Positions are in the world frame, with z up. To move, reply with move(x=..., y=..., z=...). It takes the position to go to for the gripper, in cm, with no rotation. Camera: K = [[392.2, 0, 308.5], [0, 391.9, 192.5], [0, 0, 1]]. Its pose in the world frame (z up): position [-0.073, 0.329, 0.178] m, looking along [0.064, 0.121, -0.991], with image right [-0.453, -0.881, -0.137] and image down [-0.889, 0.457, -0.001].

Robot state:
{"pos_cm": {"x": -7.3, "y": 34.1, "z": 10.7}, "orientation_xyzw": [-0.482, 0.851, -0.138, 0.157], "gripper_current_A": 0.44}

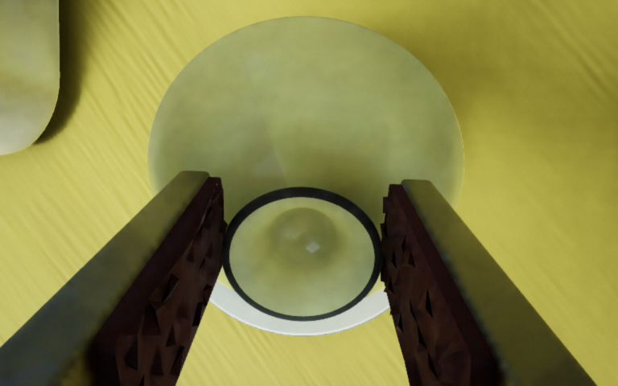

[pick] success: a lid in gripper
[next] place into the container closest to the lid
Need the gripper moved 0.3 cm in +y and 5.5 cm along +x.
move(x=-1.8, y=34.4, z=10.7)
